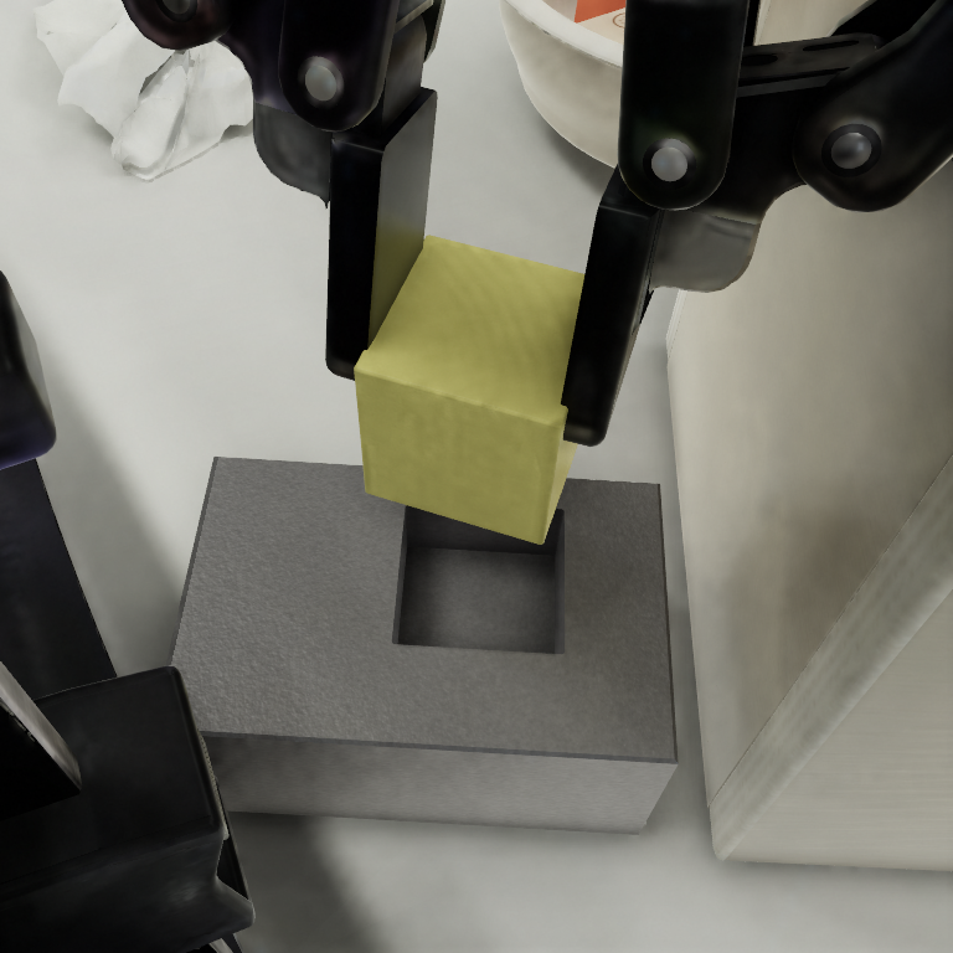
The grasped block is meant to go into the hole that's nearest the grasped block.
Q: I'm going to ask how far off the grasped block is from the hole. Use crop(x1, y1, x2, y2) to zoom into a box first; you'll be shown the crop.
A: crop(170, 160, 670, 660)
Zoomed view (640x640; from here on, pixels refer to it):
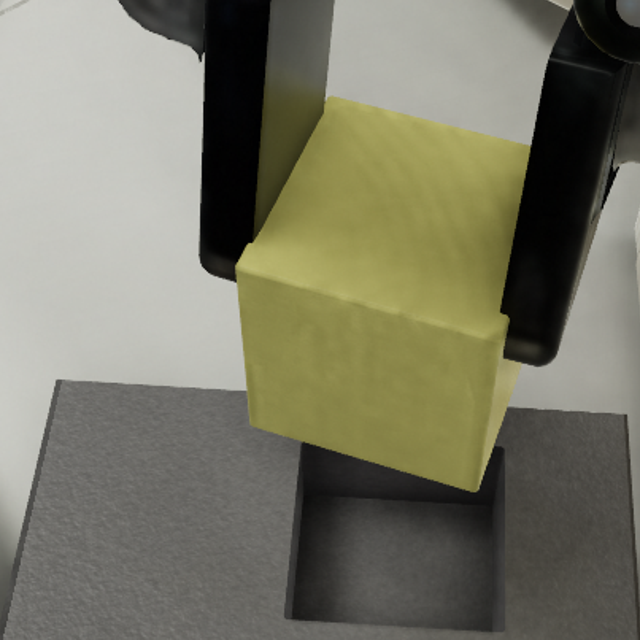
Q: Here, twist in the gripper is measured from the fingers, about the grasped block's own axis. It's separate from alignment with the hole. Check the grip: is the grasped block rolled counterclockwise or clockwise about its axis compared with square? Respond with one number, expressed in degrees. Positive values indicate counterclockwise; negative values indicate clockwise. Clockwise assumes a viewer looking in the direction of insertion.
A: 0
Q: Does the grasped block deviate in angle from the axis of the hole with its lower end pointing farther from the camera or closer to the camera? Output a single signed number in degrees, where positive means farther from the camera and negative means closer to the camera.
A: -1
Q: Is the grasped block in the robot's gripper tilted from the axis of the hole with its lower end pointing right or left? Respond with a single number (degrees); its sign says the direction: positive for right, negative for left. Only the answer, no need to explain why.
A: 0
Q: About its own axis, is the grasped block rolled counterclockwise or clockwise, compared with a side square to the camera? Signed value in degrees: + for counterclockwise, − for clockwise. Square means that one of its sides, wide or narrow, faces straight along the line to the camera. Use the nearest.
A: -15
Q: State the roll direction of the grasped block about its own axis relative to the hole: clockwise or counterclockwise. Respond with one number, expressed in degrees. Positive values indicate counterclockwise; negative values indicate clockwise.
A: -16
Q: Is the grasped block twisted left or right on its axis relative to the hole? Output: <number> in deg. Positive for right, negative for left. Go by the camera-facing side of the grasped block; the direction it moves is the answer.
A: -16
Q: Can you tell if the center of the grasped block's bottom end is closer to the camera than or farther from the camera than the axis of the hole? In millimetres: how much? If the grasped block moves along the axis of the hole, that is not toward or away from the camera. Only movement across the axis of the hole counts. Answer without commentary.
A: farther, 4.4 mm
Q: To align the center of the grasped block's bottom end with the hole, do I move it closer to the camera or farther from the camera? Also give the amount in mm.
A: closer, 4.4 mm
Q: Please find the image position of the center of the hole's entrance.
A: [399, 529]
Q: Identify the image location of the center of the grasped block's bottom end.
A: [398, 371]
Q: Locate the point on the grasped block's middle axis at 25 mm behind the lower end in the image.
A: [407, 237]
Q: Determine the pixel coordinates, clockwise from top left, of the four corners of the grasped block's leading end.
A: [329, 261], [538, 318], [476, 495], [247, 427]
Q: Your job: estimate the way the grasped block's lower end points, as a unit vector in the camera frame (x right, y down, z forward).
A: [-0.04, 0.59, 0.81]
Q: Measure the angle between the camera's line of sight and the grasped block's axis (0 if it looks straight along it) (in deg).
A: 38 deg
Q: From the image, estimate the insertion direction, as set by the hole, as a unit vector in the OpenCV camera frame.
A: [-0.04, 0.57, 0.82]
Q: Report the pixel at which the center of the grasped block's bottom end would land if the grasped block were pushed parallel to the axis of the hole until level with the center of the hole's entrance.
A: [388, 502]
